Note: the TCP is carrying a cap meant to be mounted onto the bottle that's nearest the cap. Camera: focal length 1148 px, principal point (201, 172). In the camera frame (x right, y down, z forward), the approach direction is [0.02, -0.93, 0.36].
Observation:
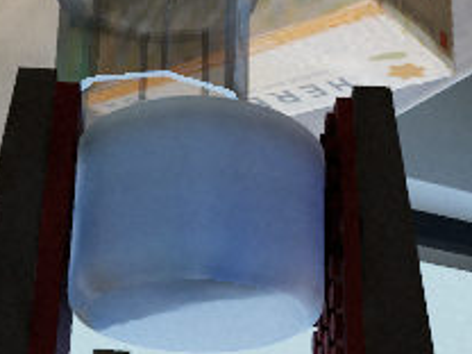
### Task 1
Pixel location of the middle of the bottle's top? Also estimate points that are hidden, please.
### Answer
(151, 113)

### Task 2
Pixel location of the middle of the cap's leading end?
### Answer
(200, 153)

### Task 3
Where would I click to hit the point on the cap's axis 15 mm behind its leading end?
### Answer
(197, 261)

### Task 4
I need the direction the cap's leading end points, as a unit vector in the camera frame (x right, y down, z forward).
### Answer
[0.03, -0.89, 0.45]

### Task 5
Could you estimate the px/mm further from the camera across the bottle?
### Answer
3.0

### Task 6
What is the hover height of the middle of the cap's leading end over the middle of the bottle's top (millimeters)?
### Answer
7

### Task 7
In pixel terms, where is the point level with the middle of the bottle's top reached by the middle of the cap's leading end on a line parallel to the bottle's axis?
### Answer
(201, 101)

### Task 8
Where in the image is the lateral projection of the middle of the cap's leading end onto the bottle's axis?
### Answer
(149, 164)

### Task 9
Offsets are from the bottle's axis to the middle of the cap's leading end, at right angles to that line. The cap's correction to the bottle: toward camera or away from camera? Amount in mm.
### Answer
Away from camera, 4 mm.

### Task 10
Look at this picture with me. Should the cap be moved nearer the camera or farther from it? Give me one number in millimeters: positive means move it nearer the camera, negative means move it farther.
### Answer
-4 mm

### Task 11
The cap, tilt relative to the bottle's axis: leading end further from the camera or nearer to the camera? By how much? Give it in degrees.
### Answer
5° further

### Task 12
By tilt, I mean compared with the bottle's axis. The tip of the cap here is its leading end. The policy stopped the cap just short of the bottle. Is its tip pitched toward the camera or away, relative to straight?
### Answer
Its tip is pitched away from the camera.

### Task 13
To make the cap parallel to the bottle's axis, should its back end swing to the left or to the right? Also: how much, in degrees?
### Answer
0°
